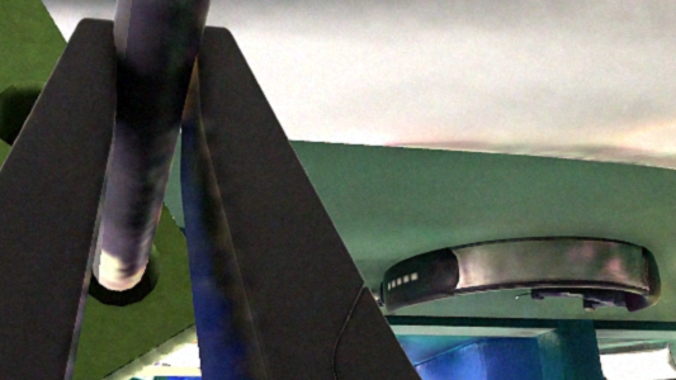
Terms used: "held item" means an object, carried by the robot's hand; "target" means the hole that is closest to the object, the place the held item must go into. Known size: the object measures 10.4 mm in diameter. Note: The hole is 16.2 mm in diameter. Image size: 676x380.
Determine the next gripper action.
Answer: Swing the object's rear end 5.8° down in the image, pivoting on its leading end. Shift the object 2.5 mm up in the image. Then push it straight in.
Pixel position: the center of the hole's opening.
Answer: [119, 265]
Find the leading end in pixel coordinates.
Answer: [118, 268]
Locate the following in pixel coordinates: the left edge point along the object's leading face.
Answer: [92, 266]
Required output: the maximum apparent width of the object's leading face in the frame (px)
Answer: 52 px
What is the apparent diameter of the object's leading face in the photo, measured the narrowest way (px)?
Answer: 48 px
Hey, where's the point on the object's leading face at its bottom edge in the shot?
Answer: [117, 293]
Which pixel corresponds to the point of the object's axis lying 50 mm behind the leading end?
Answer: [140, 137]
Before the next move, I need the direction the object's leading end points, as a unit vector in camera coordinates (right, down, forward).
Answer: [-0.19, 0.45, 0.87]
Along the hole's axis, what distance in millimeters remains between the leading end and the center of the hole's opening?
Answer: Can't tell exactly when looking along the axis: probably 0 to 16 mm. A side view would help.
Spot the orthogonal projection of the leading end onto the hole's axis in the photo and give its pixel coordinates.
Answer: [122, 255]
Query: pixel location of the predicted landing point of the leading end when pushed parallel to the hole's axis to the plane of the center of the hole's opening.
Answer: [116, 278]
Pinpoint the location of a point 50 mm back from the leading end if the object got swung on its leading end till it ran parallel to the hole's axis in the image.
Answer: [137, 172]
